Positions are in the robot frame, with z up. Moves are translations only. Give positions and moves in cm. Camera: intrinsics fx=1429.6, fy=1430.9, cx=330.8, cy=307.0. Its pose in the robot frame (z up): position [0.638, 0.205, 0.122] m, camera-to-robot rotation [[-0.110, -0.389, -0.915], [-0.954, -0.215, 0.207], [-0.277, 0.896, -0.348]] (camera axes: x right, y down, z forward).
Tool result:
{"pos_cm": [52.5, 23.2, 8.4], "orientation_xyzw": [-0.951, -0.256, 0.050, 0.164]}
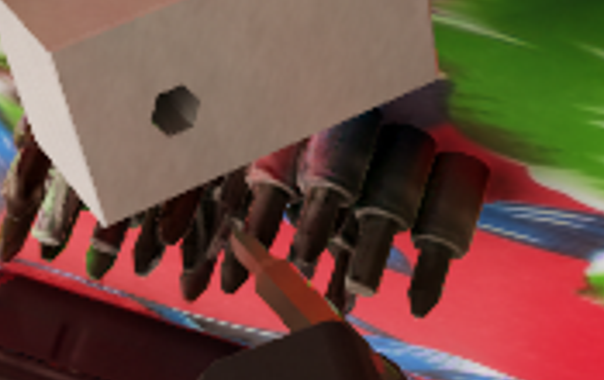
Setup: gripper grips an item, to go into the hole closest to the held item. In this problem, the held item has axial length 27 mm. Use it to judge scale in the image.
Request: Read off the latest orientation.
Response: [-0.951, -0.256, 0.050, 0.164]

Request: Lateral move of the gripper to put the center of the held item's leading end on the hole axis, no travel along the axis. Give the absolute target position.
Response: [52.7, 23.0, 8.0]
